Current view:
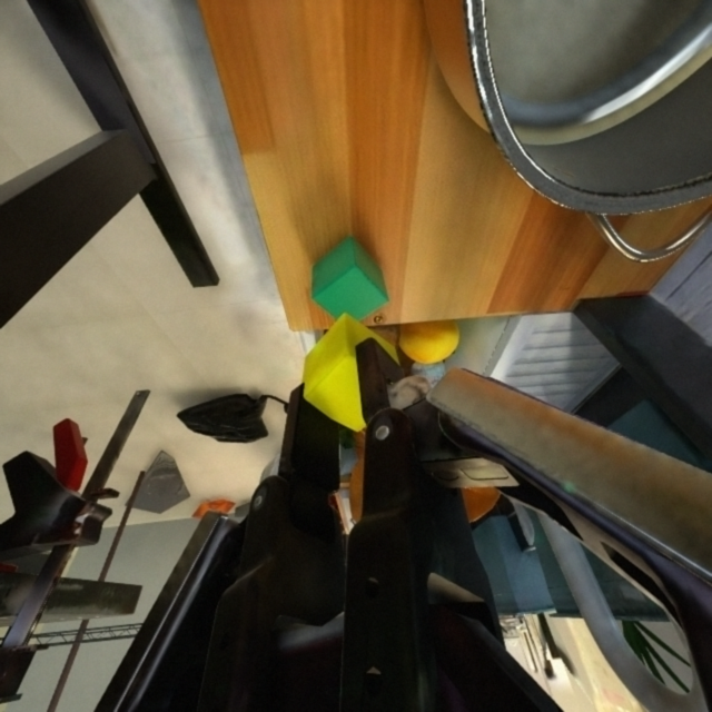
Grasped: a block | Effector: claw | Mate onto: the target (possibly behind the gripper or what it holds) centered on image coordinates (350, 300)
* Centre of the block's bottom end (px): (349, 351)
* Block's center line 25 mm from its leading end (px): (352, 389)
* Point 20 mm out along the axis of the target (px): (353, 327)
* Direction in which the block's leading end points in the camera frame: [-0.06, -0.59, 0.80]
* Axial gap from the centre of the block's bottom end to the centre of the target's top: 31.8 mm
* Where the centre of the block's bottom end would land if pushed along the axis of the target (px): (345, 306)

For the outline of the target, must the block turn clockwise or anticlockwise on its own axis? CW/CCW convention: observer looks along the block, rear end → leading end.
Clockwise

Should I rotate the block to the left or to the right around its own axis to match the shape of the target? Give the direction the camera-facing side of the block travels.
Right

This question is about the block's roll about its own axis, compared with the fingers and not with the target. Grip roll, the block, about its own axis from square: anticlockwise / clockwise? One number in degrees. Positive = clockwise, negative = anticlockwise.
-12

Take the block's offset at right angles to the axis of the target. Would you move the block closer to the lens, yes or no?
Yes

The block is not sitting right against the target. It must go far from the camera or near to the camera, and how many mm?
Near to the camera, by 3.8 mm.

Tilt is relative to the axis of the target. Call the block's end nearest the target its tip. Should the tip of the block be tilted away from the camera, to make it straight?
No
